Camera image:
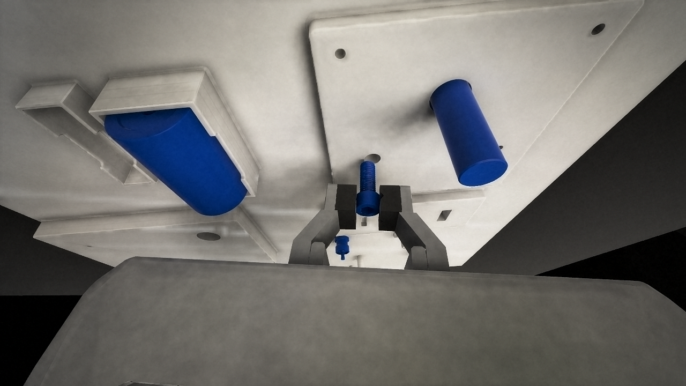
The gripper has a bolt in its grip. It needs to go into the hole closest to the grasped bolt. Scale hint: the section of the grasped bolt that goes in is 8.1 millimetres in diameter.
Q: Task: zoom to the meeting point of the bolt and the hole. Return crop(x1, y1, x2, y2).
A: crop(320, 110, 420, 210)
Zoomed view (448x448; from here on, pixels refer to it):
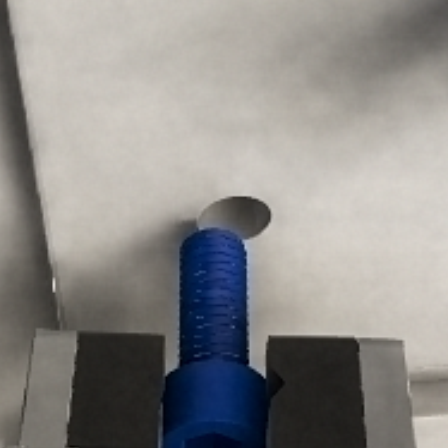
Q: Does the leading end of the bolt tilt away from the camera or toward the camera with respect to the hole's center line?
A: away
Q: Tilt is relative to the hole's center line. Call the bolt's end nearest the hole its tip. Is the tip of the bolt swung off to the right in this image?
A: Yes.
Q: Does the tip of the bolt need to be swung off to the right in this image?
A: No.
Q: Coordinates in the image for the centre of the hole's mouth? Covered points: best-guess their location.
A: (234, 221)
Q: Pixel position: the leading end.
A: (213, 249)
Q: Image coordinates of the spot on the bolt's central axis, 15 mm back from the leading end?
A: (213, 351)
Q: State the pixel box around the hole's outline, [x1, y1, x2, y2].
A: [198, 197, 270, 243]
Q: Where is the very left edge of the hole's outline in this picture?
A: (198, 226)
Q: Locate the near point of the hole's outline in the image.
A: (231, 198)
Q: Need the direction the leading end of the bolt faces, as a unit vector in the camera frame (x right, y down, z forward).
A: [0.05, -0.84, 0.54]
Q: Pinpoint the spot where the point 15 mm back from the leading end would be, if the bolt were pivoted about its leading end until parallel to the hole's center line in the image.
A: (227, 352)
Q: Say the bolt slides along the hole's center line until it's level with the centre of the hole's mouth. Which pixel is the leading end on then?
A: (210, 226)
